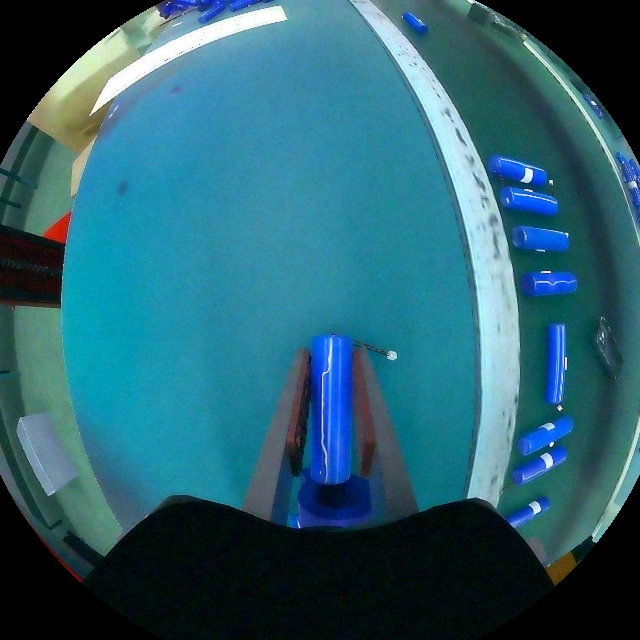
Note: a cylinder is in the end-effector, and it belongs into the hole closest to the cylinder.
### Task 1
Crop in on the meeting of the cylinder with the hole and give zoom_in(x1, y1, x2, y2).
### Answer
zoom_in(190, 310, 430, 550)
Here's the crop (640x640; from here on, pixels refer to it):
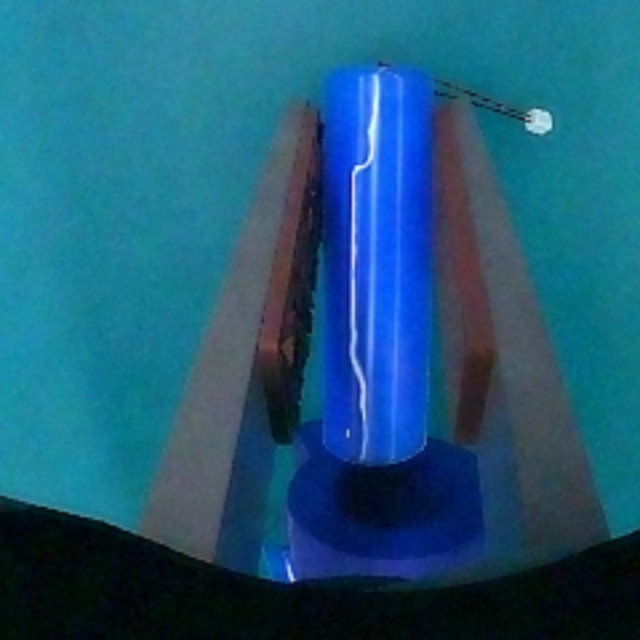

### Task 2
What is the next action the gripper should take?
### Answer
Swing the cylinder's back end 8° nearer to the camera, pivoting on its leading end. Shift the cylinder 3.7 mm to the right. Then push it straight in.

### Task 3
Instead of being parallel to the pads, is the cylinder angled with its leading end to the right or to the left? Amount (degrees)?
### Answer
left, 1°

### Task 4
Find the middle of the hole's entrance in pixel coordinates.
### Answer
[394, 490]

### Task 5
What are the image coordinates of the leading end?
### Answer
[374, 445]

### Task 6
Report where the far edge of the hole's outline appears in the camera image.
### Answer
[394, 455]

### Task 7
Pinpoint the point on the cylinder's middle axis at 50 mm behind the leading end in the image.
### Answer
[379, 172]

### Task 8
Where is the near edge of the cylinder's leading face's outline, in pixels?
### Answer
[373, 468]

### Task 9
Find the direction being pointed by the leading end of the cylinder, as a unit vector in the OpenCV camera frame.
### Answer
[-0.01, 0.99, -0.16]

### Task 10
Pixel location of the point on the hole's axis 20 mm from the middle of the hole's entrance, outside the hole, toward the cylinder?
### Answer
[396, 404]

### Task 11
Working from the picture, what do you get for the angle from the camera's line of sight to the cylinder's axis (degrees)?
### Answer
63°

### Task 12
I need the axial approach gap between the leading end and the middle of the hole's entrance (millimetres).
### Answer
11.0 mm

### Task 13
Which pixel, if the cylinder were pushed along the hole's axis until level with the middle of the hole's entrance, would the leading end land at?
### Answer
[374, 489]
